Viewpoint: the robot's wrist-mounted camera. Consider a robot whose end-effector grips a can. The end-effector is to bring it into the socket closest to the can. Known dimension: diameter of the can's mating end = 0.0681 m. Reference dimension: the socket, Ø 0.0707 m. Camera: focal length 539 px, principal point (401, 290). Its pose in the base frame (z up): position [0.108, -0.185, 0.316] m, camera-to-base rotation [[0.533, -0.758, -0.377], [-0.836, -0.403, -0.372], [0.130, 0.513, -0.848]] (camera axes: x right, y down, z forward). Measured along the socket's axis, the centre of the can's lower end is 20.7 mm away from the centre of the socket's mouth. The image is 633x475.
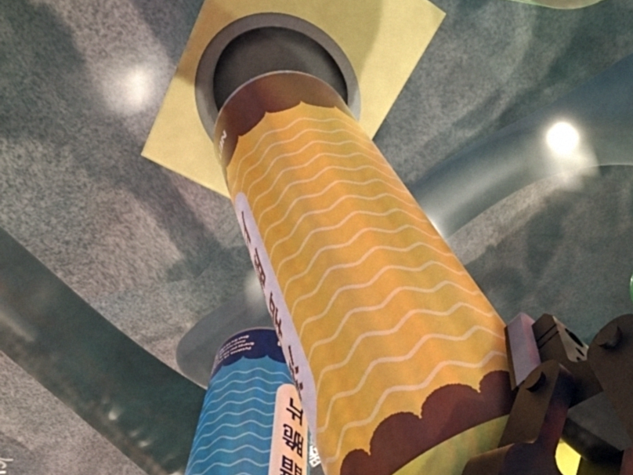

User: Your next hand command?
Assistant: Tilt the can's rear end 16 deg to the left and 14 deg toward the top of the picture, pivoting on its leading end. Move the can 0.2 cm to the left and 1.3 cm toward the top of the picture. Then guide it straight in.
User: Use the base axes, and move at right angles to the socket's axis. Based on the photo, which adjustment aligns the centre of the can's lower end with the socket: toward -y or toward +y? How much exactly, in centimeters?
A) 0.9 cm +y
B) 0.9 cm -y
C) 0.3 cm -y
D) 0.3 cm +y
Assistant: A
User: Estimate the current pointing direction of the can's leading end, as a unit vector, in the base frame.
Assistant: [0.06, 0.36, -0.93]
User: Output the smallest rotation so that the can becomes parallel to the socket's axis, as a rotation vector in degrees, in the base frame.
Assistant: [-21, 4, 0]
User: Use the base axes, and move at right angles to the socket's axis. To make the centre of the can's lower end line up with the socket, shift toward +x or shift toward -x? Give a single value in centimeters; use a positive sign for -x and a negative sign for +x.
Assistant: -0.9
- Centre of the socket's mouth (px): (279, 103)
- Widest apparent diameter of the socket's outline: 150 px
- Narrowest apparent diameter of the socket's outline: 136 px
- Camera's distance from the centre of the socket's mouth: 29.7 cm
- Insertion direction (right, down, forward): [-0.13, -0.51, 0.85]
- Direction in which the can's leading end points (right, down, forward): [-0.39, -0.67, 0.63]
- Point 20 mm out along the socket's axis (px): (277, 112)
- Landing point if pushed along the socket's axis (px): (287, 127)
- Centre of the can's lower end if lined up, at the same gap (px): (277, 112)
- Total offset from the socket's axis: 1.3 cm
